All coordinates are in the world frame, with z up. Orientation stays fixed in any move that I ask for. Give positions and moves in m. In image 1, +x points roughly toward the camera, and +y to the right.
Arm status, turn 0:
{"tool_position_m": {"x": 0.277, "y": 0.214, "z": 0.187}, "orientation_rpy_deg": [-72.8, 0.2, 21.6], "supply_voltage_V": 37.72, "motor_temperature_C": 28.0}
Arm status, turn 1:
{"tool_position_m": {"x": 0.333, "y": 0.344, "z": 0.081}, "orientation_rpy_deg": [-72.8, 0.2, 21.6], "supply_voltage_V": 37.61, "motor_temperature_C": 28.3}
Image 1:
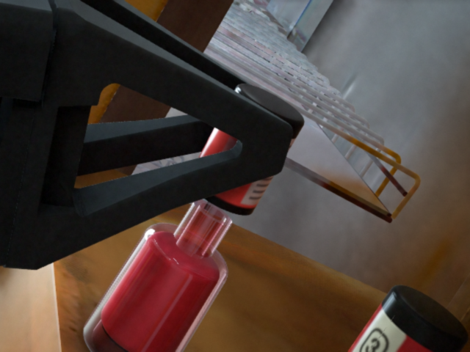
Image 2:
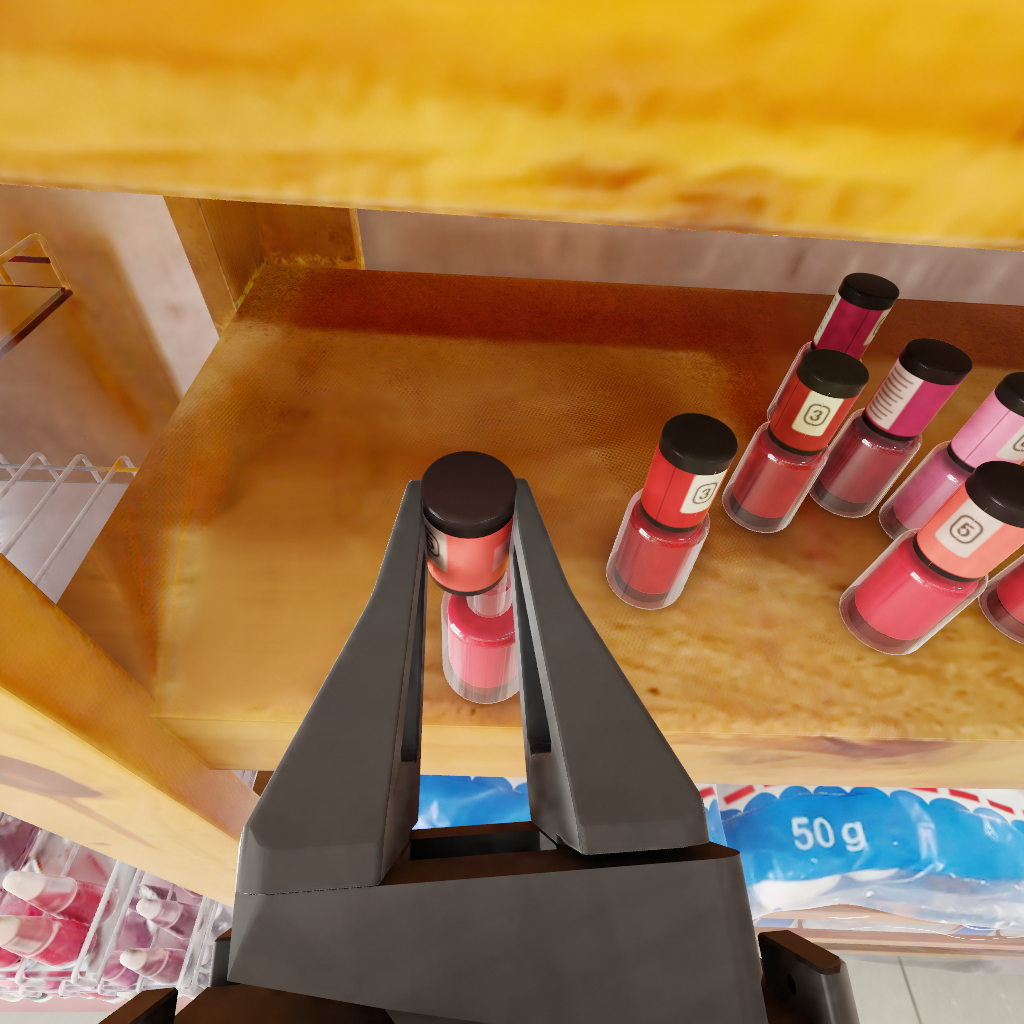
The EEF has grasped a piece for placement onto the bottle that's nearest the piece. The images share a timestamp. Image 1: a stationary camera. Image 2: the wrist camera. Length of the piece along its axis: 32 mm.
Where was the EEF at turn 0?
{"x": 0.277, "y": 0.214, "z": 0.187}

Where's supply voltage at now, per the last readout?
37.61 V

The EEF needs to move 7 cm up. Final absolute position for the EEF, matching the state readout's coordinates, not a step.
{"x": 0.333, "y": 0.344, "z": 0.151}

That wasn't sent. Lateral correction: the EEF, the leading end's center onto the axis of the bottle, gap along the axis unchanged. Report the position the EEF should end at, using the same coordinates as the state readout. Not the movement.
{"x": 0.340, "y": 0.344, "z": 0.081}
